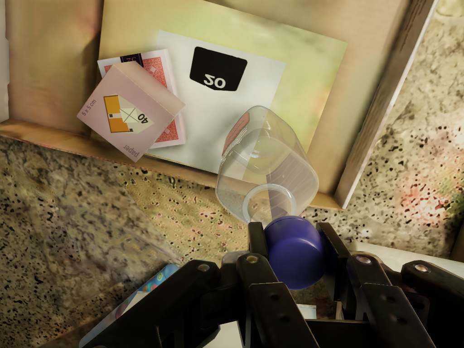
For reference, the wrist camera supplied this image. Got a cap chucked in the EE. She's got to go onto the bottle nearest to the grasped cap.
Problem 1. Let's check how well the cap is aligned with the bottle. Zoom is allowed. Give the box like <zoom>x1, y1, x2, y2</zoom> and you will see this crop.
<zoom>230, 170, 360, 300</zoom>
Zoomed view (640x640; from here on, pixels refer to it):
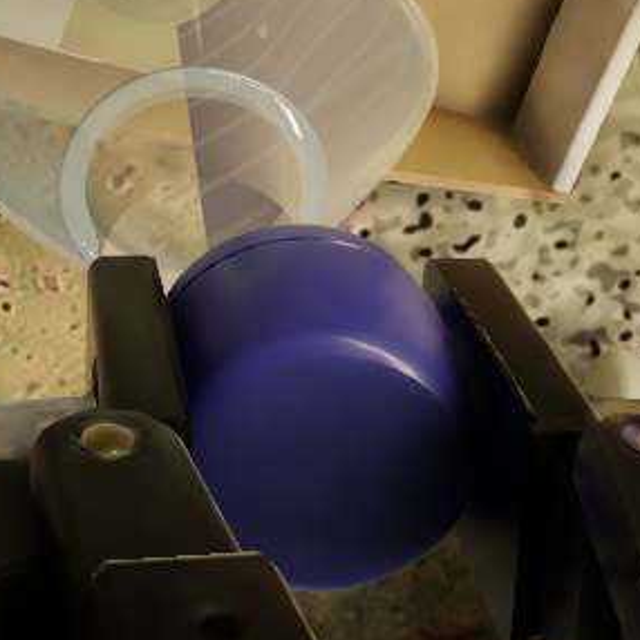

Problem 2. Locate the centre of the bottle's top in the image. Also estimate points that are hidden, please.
[203, 268]

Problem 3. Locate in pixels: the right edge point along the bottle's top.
[306, 253]

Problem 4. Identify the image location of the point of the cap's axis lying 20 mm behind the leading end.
[322, 462]

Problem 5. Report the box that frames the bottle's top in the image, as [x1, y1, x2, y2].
[102, 179, 306, 354]

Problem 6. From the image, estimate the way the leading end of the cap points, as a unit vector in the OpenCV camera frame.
[0.02, -0.35, 0.94]

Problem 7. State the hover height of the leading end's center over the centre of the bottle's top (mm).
15.0 mm

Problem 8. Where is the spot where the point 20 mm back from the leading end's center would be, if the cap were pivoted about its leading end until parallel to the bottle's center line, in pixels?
[316, 466]

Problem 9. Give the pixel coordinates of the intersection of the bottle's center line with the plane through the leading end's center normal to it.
[213, 344]

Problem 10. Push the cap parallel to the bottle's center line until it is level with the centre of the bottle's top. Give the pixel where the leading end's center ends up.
[274, 268]

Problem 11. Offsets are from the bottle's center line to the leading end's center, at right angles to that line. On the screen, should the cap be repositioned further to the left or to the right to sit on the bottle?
It should be repositioned further to the left.

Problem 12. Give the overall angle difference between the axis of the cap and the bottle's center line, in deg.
2°

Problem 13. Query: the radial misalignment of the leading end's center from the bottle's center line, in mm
7.9 mm
